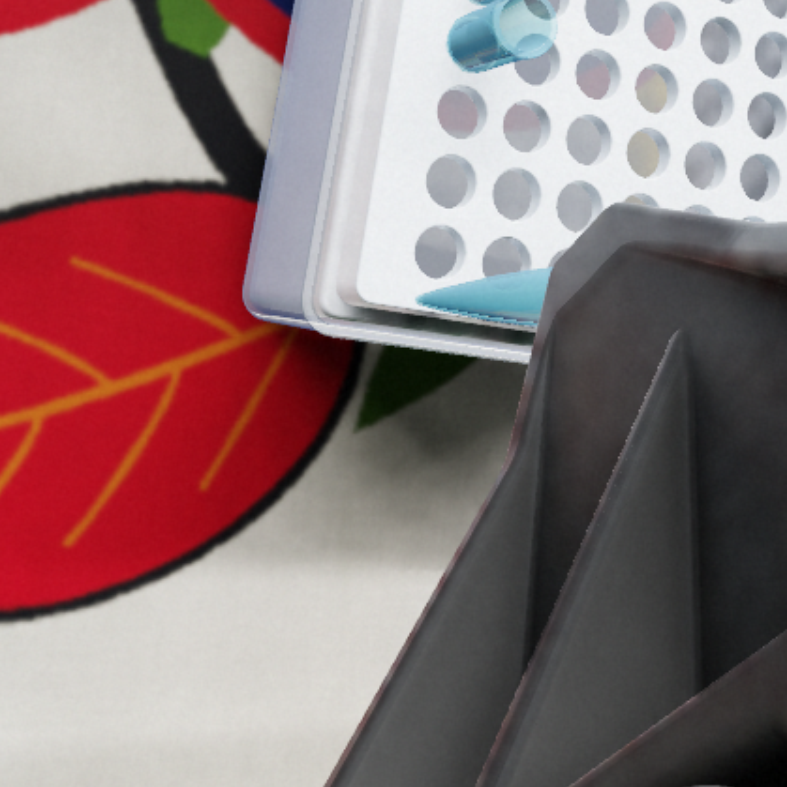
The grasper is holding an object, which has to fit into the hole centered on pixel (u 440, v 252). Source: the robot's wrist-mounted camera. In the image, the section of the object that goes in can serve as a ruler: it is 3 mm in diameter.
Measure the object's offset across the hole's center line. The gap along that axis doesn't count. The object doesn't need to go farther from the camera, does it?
Yes, it does.

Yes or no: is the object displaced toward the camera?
Yes

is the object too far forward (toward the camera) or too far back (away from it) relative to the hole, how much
too far forward, 4.3 mm

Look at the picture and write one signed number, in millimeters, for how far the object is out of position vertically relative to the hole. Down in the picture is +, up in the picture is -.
+6.7 mm

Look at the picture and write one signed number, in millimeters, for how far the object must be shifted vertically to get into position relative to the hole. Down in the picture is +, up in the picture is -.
-6.7 mm

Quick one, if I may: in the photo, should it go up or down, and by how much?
Up, 6.7 mm
